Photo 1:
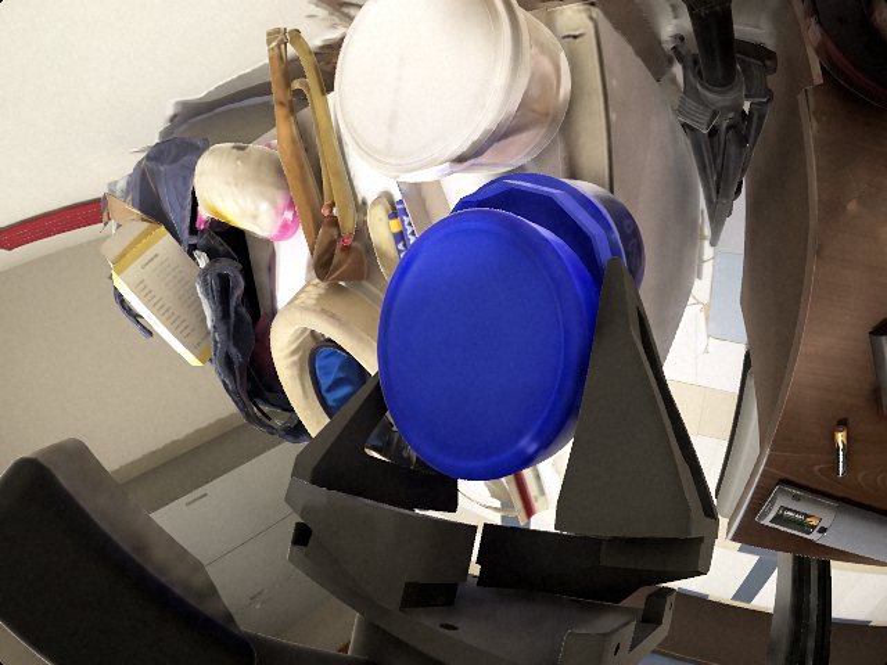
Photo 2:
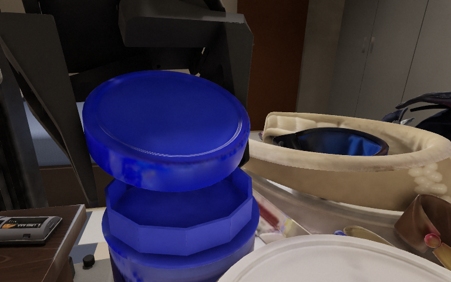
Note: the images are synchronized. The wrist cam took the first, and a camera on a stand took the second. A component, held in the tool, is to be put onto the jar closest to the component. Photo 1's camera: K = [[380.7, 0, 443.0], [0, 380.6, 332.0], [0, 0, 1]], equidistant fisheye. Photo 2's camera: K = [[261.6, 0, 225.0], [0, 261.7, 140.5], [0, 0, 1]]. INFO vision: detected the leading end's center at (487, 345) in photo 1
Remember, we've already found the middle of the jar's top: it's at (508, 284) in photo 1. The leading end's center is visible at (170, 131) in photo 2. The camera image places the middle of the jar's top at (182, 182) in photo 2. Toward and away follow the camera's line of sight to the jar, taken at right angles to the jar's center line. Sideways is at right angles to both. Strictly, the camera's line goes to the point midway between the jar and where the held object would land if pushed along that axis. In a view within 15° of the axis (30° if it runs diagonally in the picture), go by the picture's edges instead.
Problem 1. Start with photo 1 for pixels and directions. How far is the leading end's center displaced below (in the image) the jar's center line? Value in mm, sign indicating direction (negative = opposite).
+13.6

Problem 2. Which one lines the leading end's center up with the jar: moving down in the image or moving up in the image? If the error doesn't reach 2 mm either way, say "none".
up
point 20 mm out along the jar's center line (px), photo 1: (475, 299)
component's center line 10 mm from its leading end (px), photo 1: (465, 344)
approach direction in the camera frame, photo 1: [0.63, -0.32, 0.71]
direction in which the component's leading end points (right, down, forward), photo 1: [0.71, 0.04, 0.71]
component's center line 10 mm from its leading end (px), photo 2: (172, 115)
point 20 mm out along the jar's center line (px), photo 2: (180, 143)
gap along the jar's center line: 21.6 mm
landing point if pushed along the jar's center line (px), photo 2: (172, 170)
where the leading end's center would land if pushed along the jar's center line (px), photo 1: (521, 323)

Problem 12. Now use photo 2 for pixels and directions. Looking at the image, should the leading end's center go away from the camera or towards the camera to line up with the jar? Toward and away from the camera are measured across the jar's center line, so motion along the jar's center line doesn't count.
towards

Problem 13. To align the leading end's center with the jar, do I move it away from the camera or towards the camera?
towards

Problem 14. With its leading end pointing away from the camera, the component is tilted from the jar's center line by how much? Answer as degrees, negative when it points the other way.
+20

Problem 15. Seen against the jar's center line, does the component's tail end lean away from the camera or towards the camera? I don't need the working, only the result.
towards
